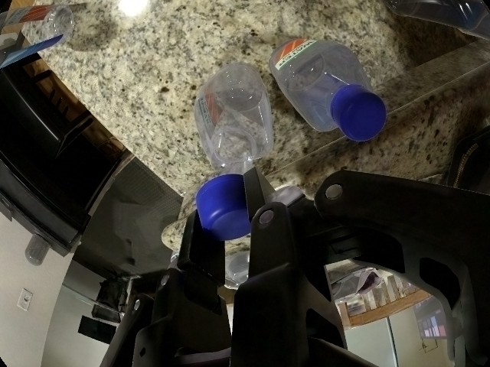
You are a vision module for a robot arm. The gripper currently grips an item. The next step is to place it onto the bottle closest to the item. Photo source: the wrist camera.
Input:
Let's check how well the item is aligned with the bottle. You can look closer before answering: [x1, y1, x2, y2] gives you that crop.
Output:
[160, 120, 290, 250]
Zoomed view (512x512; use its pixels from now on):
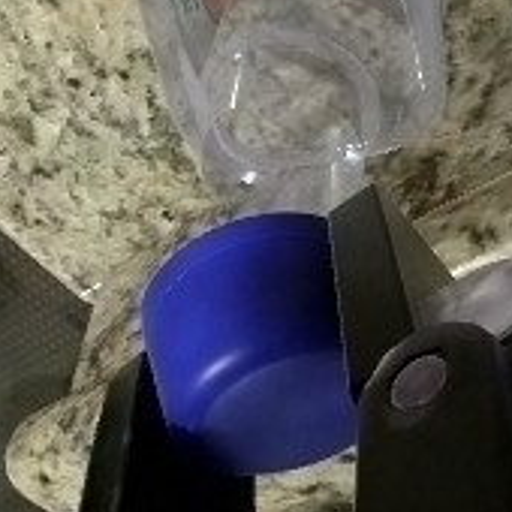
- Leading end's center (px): [258, 300]
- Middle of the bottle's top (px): [281, 163]
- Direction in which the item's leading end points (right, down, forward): [-0.32, -0.69, 0.65]
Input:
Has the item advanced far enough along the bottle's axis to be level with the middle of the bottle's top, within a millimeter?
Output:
No
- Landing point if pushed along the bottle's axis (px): [271, 164]
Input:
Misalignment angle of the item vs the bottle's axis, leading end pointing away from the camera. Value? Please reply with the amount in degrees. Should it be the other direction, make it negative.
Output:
-2.5
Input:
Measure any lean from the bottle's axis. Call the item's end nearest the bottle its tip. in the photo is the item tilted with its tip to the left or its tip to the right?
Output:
left
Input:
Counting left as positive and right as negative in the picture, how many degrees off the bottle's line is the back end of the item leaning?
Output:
-19.3°
